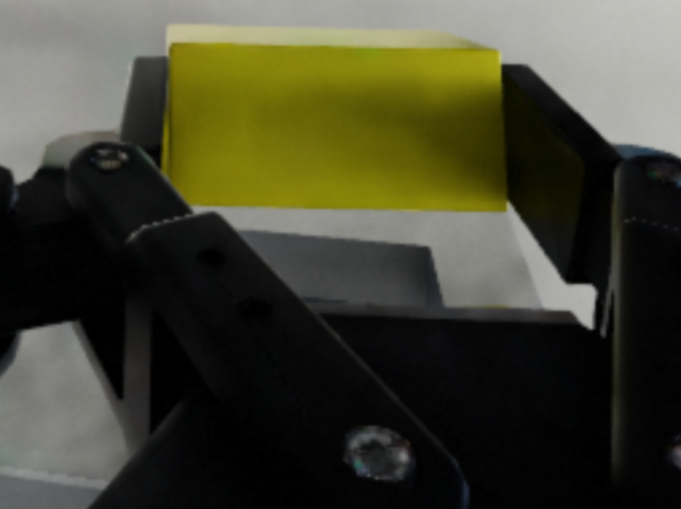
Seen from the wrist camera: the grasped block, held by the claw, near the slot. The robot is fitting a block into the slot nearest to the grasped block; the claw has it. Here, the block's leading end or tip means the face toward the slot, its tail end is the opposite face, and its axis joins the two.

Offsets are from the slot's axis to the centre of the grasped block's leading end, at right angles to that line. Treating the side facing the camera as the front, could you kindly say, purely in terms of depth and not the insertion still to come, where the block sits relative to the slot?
In front of it

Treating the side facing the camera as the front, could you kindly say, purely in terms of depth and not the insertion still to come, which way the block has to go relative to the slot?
Toward the back

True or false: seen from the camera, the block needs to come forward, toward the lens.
False

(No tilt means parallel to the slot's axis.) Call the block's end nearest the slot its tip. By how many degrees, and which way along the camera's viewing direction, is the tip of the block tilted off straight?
17° toward the camera

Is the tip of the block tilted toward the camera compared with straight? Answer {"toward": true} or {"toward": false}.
{"toward": true}

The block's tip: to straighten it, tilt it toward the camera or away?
Away, by 17°.

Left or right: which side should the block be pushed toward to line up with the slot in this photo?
left

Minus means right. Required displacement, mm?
5 mm

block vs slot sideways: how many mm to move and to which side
5 mm, left
